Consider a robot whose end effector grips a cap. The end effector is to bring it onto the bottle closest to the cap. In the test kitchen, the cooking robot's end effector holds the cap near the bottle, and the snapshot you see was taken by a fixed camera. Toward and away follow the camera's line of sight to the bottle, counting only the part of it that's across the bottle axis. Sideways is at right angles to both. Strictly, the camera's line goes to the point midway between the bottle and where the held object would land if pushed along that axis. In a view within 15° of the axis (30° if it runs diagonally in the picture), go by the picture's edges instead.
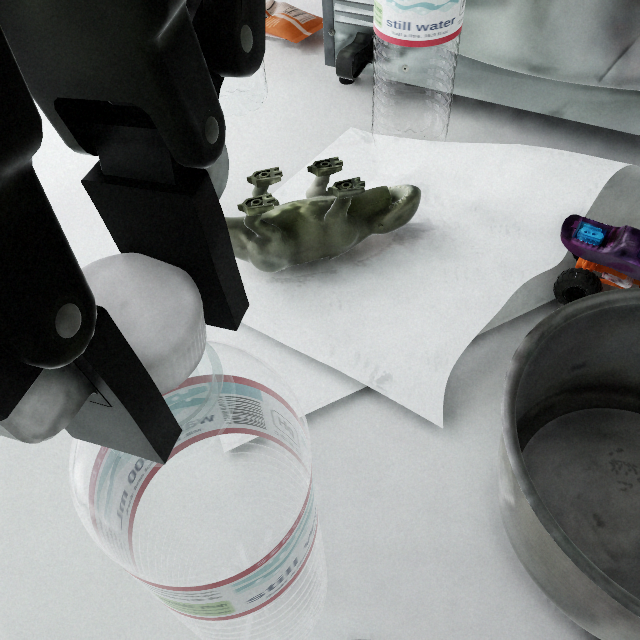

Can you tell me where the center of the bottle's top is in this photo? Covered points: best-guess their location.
(158, 381)

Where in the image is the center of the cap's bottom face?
(135, 338)

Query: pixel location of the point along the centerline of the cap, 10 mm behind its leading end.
(127, 310)

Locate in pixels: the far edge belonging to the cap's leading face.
(111, 288)

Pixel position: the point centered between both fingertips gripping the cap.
(171, 369)

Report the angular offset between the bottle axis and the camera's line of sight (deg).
37°

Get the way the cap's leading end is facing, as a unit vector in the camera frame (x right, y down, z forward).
[-0.11, 0.56, 0.82]

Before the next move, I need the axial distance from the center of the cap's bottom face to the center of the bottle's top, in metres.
0.016 m

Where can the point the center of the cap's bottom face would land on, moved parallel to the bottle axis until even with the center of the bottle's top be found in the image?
(157, 380)

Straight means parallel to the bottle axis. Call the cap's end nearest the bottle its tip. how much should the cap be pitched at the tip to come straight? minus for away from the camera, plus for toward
+9°

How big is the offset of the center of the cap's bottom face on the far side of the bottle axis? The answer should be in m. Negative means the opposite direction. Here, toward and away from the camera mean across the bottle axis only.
0.000

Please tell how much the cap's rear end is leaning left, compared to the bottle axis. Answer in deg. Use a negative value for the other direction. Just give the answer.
-6
